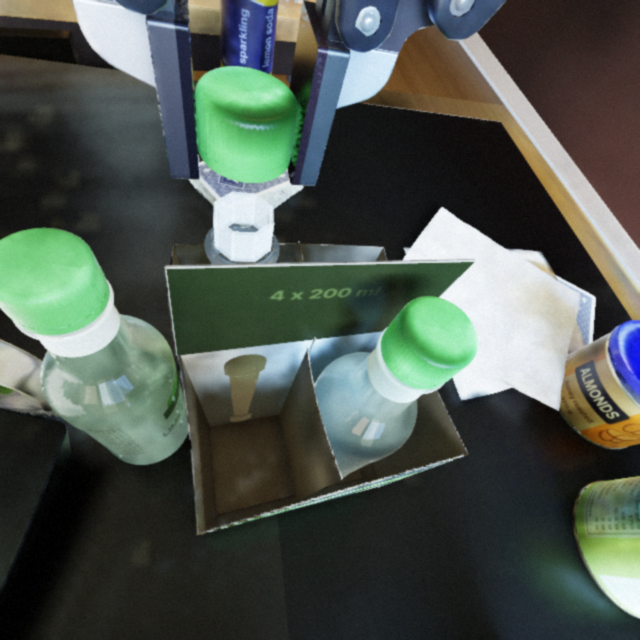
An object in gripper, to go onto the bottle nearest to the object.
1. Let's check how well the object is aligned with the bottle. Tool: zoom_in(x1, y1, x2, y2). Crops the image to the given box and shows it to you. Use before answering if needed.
zoom_in(160, 60, 360, 260)
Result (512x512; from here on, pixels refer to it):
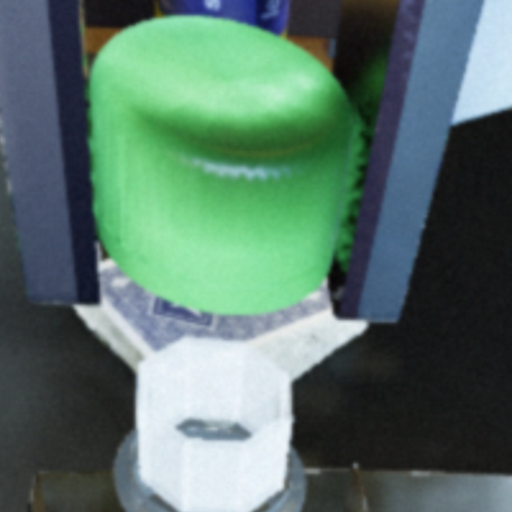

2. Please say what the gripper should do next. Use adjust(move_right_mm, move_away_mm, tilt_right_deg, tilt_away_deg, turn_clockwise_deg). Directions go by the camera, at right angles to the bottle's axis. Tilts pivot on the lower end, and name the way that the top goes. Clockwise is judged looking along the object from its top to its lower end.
adjust(0.6, -4.2, 0, 1, 0)

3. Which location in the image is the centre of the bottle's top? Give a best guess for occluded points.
[215, 391]

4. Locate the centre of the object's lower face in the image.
[218, 236]

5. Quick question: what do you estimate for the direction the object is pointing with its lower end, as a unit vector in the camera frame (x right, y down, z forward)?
[-0.22, 0.49, 0.84]

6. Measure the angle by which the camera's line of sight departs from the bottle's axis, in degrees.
46°

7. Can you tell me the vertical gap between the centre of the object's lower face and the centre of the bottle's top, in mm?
19.1 mm

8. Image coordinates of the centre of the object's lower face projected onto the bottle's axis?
[222, 261]

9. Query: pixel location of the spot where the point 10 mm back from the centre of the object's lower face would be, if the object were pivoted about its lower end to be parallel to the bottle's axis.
[222, 150]

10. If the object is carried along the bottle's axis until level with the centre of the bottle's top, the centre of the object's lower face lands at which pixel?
[212, 367]
